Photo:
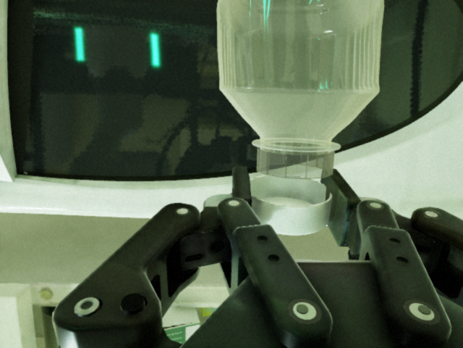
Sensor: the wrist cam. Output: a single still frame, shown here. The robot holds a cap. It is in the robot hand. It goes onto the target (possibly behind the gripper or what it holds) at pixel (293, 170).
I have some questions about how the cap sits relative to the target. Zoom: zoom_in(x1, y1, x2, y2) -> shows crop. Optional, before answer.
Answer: zoom_in(210, 110, 370, 270)
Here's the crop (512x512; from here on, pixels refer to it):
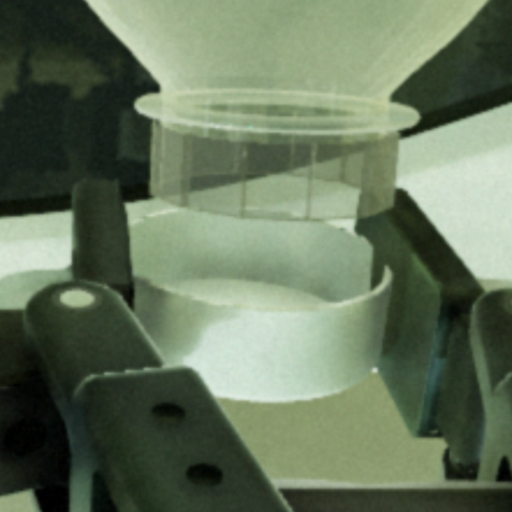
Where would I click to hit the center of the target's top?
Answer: (268, 194)
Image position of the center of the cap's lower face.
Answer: (250, 251)
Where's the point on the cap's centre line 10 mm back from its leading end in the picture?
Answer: (244, 314)
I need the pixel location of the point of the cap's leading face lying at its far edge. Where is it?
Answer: (254, 207)
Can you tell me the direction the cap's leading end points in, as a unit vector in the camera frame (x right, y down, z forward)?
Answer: [0.04, -0.94, -0.33]
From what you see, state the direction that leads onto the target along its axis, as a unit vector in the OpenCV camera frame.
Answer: [0.02, -0.98, -0.21]
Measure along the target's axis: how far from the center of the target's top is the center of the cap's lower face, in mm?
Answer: 8.6 mm
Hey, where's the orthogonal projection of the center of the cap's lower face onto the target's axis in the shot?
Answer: (265, 251)
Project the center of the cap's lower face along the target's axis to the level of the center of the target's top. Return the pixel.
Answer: (253, 193)
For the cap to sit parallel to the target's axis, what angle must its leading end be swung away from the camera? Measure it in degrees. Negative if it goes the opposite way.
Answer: 6.7
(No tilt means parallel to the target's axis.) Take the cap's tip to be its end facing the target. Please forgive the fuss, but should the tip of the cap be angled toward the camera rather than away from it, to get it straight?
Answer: No
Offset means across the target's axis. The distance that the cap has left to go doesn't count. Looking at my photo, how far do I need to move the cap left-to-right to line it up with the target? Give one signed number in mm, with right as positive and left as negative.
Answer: +2.1 mm
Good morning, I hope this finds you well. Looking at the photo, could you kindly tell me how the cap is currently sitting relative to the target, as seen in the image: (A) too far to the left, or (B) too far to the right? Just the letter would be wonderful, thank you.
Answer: A
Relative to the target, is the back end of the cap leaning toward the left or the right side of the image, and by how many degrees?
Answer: Toward the left side, 2.1 degrees
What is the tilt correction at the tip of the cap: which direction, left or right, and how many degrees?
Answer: Left, 2.1°
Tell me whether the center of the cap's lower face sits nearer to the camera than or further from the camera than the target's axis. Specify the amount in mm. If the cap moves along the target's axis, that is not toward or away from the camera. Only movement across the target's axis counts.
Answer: nearer, 0.5 mm
